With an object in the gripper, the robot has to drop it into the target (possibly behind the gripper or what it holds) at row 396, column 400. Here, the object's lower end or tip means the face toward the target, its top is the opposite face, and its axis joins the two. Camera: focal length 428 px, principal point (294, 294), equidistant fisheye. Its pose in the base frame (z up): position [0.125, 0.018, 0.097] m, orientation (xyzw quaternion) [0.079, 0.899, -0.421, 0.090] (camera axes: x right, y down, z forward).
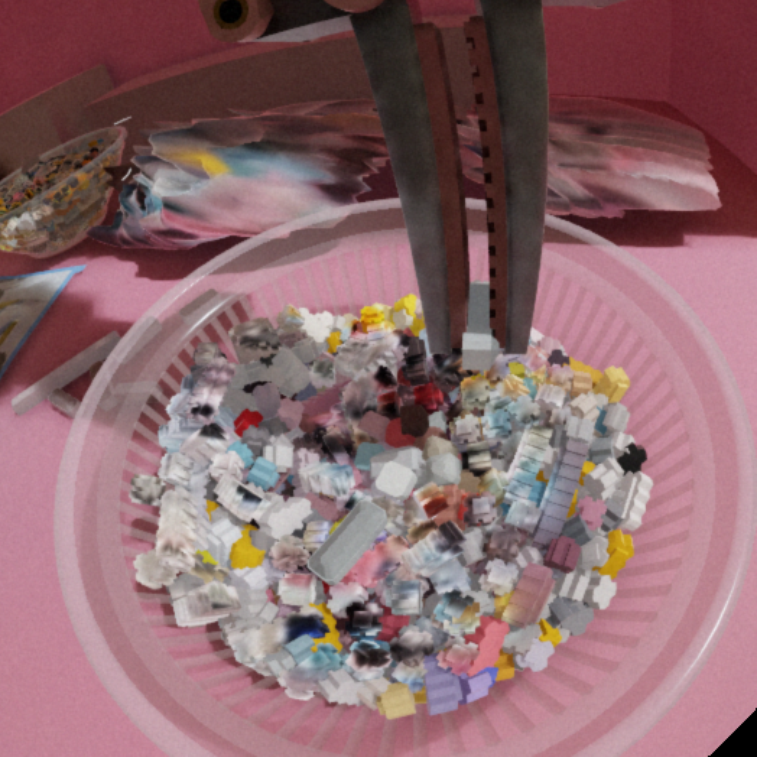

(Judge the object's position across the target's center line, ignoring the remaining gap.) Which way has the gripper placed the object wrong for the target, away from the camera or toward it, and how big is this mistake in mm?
Away from the camera, 11.4 mm.
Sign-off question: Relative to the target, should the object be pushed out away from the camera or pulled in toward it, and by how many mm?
In toward the camera, 11.4 mm
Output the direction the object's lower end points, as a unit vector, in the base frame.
[-0.02, 0.13, -0.99]
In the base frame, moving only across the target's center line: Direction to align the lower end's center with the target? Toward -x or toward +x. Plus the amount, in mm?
18.9 mm +x
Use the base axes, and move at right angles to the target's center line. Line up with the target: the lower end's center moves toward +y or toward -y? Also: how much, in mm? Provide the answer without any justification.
5.6 mm +y
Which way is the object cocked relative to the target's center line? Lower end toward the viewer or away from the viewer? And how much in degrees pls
6 degrees toward
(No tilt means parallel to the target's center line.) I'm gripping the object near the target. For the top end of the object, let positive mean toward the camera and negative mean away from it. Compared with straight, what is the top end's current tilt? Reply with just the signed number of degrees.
-6
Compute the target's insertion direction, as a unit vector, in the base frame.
[0.00, 0.00, -1.00]
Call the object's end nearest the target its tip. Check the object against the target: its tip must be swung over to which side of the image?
Left
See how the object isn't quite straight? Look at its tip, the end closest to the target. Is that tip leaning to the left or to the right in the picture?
Right
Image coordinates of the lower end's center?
(481, 338)
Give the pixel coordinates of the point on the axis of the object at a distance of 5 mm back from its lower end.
(481, 319)
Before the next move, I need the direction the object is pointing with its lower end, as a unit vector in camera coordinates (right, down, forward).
[0.26, 0.81, 0.52]
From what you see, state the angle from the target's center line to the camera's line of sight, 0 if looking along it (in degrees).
35
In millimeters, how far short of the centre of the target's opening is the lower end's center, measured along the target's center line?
4.8 mm
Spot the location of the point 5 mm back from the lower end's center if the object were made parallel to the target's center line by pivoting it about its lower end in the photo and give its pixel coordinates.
(483, 321)
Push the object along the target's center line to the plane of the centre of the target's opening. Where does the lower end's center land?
(479, 353)
